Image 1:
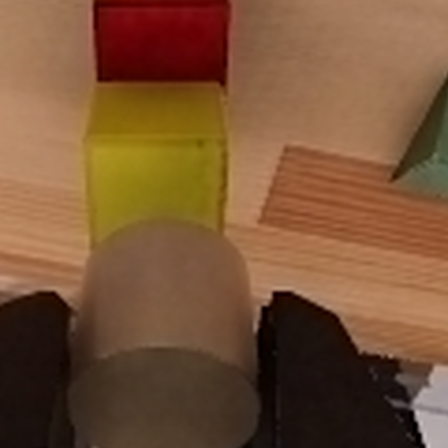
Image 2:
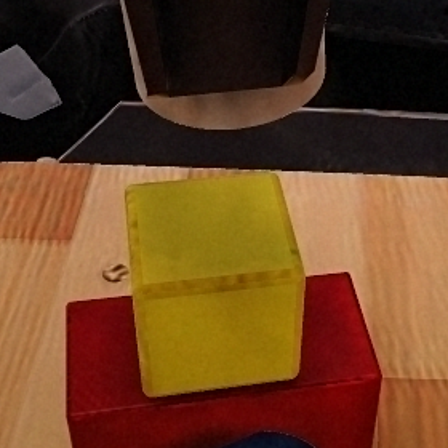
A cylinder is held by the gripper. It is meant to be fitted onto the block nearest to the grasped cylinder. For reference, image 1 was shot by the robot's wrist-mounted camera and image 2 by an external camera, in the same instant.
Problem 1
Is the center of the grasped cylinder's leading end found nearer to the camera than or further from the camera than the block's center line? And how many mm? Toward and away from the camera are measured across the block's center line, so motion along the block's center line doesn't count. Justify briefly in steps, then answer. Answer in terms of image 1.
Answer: Image 1: leading end at (165, 283), block at (155, 204)
Image 2: leading end at (231, 75), block at (210, 223)
Let g be the gap along the axis, d the offset away from image 1's camera, and s the offset to the right in image 1
s ≈ 2.1 mm
In image 1 it looks 13.5 mm out along the axis: 0.52 g + 0.85 d - 0.01 s = 13.5
In image 2 it looks 22.7 mm out along the axis: 0.74 g - 0.05 d - 0.67 s = 22.7
Solving: g = 32.3 mm, d = -3.9 mm
=> Nearer, 3.9 mm

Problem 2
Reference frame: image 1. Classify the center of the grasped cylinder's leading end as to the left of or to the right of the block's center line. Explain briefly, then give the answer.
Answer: Leading end at (165, 283), block at (155, 204)
Gap along the axis ≈ 32.2 mm
Pushed straight on, it lands at (166, 188)
Its miss has a component of 10.5 px to the right
Scale that way ≈ 4.88 px/mm
Offset = 10.5 / 4.88 = 2.2 mm
=> Right

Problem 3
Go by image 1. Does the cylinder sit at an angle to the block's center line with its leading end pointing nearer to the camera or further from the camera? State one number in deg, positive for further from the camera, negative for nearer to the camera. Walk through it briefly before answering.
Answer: If it were straight, the cylinder would be seen about 37° from end-on
It's seen about 41° from end-on
Its back end leans 41 - 37 = 4° further from the camera, so its leading end points nearer to the camera
=> -4
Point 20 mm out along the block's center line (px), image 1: (154, 261)
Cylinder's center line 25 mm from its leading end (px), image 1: (163, 392)
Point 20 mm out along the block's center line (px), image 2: (207, 133)
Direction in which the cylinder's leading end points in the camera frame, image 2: [0.03, 0.76, 0.65]
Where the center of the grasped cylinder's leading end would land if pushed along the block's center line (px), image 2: (234, 229)
